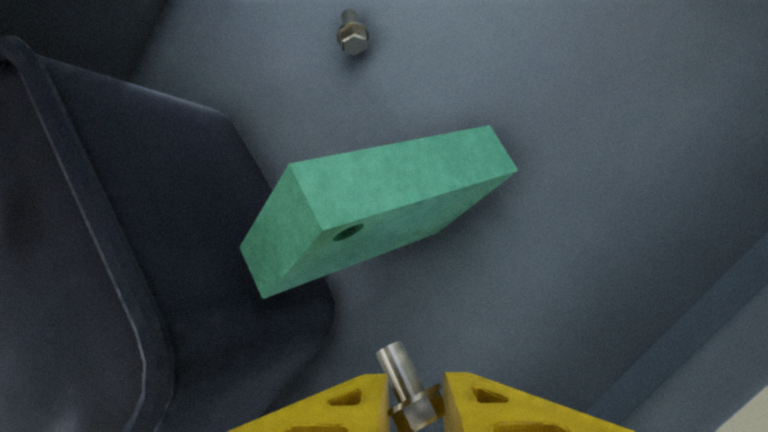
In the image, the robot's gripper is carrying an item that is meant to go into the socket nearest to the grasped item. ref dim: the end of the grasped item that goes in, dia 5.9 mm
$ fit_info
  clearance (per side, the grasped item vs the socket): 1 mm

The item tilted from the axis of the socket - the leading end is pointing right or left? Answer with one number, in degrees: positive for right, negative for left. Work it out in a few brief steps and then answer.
Leading end at (388, 347)
10 mm back along its center line: (410, 392)
If it were straight, that would be at (410, 392)
The difference has a component of 0.7 px left
At about 4.93 px/mm, that's 0.7 / 4.93 = 0.1 mm
Its tail end leans asin(0.1 / 10) = 1° that way, so its leading end points right
So: 1
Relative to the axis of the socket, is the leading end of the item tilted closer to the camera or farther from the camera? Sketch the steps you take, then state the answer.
Leading end at (388, 347)
10 mm back along its center line: (410, 392)
If it were straight, that would be at (410, 392)
The difference has a component of 0.7 px closer to the camera
At about 0.55 px/mm, that's 0.7 / 0.55 = 1.3 mm
Its tail end leans asin(1.3 / 10) = 7° that way, so its leading end points farther from the camera
So: farther
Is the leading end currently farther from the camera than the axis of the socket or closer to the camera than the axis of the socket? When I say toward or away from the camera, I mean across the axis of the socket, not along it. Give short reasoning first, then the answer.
Leading end at (388, 347), socket at (348, 232)
Gap along the axis ≈ 26.8 mm
Pushed straight in, it lands at (332, 237)
Its miss has a component of 3.3 px closer to the camera
Scale that way ≈ 1.06 px/mm
Offset = 3.3 / 1.06 = 3.1 mm
So: closer
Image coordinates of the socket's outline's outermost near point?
(346, 228)
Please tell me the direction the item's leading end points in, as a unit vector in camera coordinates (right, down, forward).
[-0.44, -0.82, 0.36]
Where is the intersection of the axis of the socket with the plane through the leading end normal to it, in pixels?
(403, 339)
